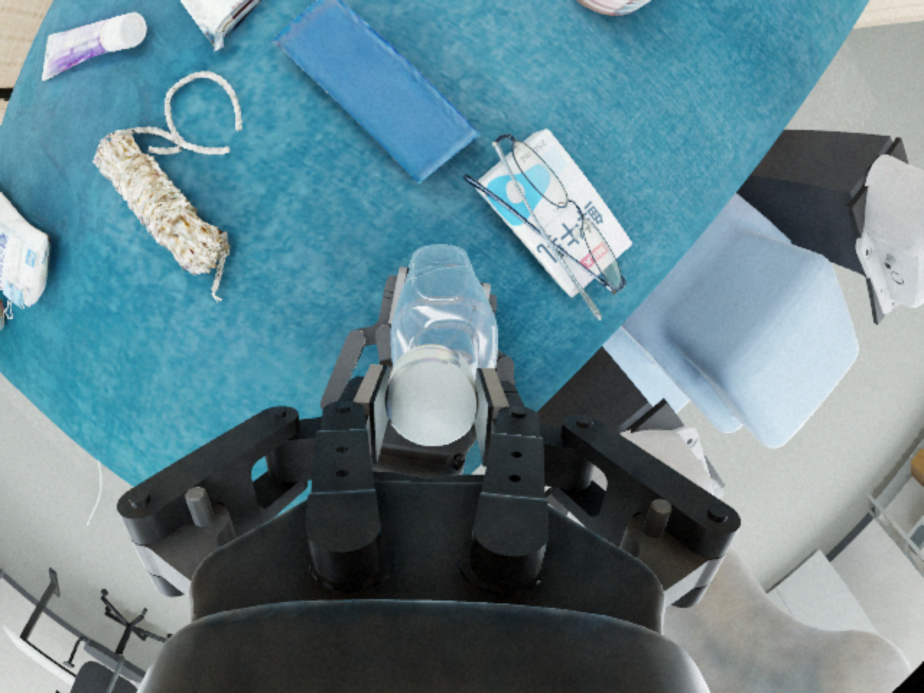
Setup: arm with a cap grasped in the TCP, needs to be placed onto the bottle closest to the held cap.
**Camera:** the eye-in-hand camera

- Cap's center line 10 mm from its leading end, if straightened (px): [432, 399]
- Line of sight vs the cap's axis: 23 deg
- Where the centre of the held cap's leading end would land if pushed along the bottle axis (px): [432, 382]
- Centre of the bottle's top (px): [446, 379]
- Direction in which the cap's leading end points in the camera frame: [-0.06, -0.30, 0.95]
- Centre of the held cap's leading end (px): [432, 385]
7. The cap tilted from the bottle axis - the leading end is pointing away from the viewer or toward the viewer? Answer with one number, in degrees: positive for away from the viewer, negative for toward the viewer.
7
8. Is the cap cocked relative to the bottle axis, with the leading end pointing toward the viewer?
No
